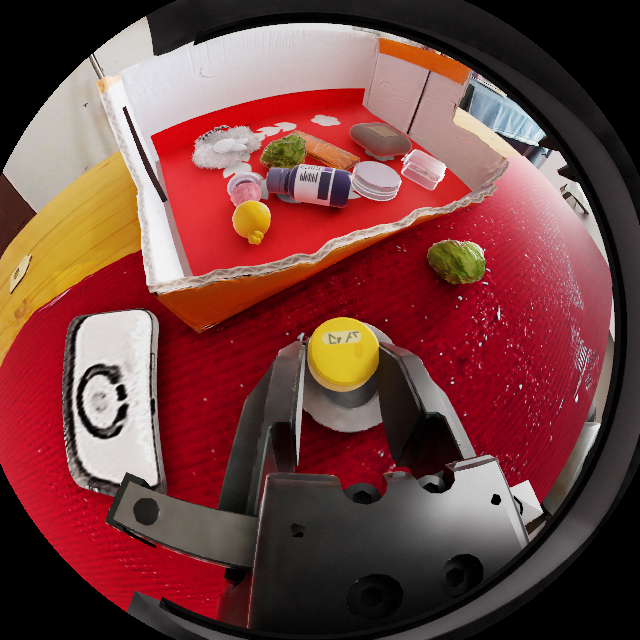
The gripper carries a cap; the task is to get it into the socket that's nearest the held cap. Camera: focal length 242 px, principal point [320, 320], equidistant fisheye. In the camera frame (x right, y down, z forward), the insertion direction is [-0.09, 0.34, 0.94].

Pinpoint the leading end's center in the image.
[341, 358]

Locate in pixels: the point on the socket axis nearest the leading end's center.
[353, 373]

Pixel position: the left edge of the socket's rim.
[317, 374]

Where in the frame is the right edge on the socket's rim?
[384, 374]

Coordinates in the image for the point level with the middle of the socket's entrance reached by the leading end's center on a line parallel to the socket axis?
[340, 359]

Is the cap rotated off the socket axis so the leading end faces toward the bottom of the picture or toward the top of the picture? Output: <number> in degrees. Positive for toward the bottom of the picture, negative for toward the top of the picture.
6.6

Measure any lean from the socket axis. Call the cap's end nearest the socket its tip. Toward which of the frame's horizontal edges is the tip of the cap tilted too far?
Toward the bottom edge

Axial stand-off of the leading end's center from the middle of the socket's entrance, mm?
Hard to tell when looking along the axis: roughly 0 to 8 mm. A look from the side would help.

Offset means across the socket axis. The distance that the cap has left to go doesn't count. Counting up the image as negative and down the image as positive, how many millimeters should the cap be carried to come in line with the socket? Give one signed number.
+7.3 mm

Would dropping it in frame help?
Yes

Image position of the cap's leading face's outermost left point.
[307, 358]

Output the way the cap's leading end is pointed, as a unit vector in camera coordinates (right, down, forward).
[-0.04, 0.45, 0.89]

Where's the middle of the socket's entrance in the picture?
[351, 374]
